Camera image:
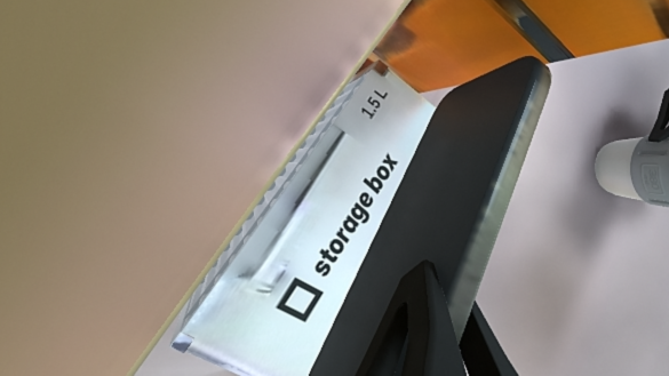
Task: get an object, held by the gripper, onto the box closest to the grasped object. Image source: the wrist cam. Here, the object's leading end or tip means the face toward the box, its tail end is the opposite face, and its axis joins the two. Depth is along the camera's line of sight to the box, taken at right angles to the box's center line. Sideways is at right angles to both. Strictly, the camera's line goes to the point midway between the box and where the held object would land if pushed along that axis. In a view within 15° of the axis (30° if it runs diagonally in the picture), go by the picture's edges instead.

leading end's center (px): [382, 239]
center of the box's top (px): [349, 225]
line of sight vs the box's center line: 17.3°
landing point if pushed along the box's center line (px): [341, 214]
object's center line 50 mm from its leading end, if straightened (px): [427, 265]
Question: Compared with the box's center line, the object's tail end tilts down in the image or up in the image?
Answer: up
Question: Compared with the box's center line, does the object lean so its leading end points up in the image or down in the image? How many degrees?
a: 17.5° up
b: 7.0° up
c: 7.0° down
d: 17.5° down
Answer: c
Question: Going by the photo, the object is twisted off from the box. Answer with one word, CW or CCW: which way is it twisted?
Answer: CCW
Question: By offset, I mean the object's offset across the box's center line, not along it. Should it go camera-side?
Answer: No.
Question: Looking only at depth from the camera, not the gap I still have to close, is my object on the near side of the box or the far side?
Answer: It's on the near side.
